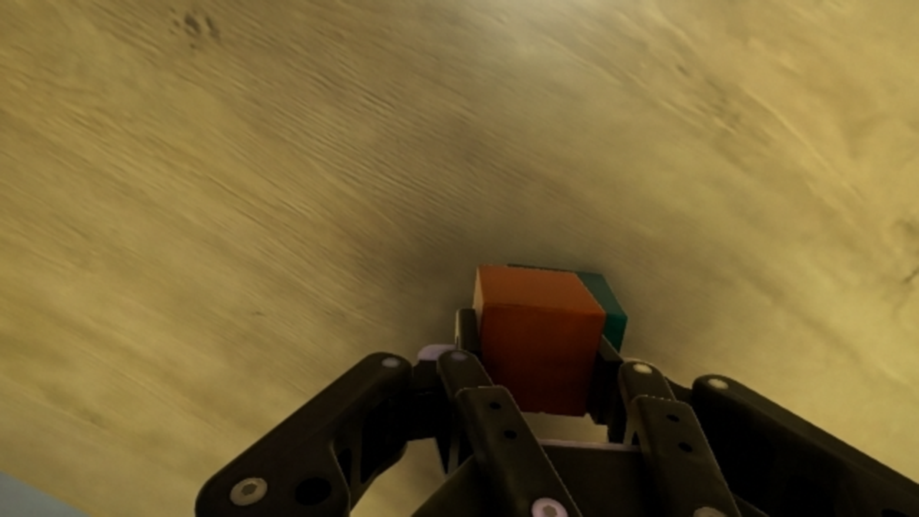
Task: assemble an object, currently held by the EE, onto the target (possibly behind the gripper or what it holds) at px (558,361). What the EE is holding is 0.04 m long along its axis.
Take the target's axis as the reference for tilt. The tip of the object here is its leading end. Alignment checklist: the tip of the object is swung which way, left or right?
left

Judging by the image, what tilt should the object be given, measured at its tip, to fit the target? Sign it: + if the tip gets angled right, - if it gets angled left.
5°

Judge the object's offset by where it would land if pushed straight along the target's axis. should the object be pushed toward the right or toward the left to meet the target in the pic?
toward the right

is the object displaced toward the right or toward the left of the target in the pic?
toward the left

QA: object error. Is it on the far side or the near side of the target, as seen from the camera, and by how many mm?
Near side, 28.3 mm
